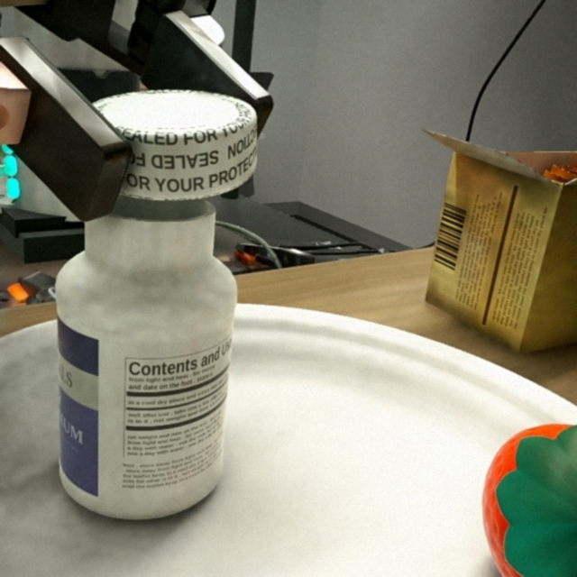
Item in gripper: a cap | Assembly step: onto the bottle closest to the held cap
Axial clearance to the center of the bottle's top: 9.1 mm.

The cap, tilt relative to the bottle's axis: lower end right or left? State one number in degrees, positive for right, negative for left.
6

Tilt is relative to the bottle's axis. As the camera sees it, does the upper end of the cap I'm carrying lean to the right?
No

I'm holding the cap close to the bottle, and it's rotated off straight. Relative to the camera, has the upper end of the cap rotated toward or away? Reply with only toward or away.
toward

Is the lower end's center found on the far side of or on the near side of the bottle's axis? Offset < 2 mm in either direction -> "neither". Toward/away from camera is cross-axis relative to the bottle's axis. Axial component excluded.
near side

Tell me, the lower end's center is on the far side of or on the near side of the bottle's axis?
near side
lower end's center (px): (174, 172)
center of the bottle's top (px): (151, 203)
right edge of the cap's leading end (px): (254, 170)
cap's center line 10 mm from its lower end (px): (171, 131)
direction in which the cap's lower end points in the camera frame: [-0.03, 0.87, 0.50]
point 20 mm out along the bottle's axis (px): (154, 122)
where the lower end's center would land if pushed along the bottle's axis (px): (172, 208)
